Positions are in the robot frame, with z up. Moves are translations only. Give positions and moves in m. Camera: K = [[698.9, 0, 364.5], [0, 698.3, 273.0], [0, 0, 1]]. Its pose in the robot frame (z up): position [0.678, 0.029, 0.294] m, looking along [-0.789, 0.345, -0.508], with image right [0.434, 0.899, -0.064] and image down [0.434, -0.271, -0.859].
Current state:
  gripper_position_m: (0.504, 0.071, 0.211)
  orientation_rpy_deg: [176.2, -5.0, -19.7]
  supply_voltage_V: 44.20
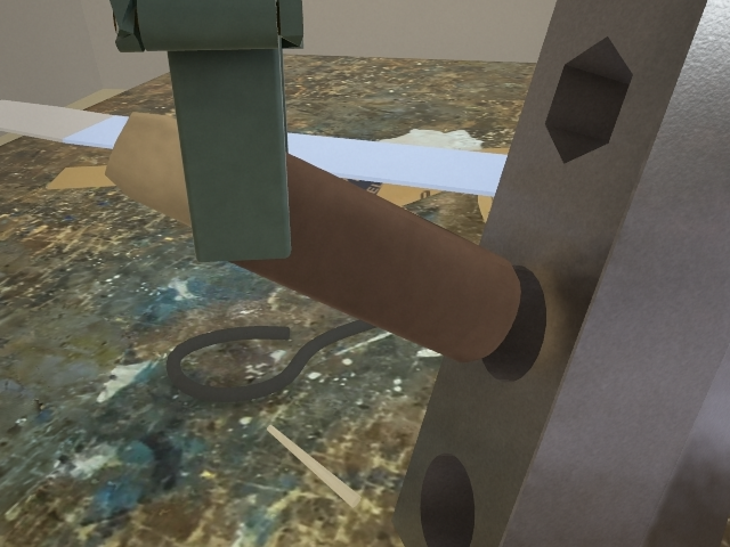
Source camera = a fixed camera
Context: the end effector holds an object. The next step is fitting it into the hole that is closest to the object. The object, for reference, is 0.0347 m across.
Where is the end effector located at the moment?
(0.504, 0.071, 0.211)

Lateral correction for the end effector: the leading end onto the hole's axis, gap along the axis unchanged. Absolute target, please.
(0.505, 0.070, 0.210)

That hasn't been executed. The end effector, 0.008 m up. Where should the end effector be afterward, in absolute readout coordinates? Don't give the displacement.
(0.504, 0.071, 0.219)
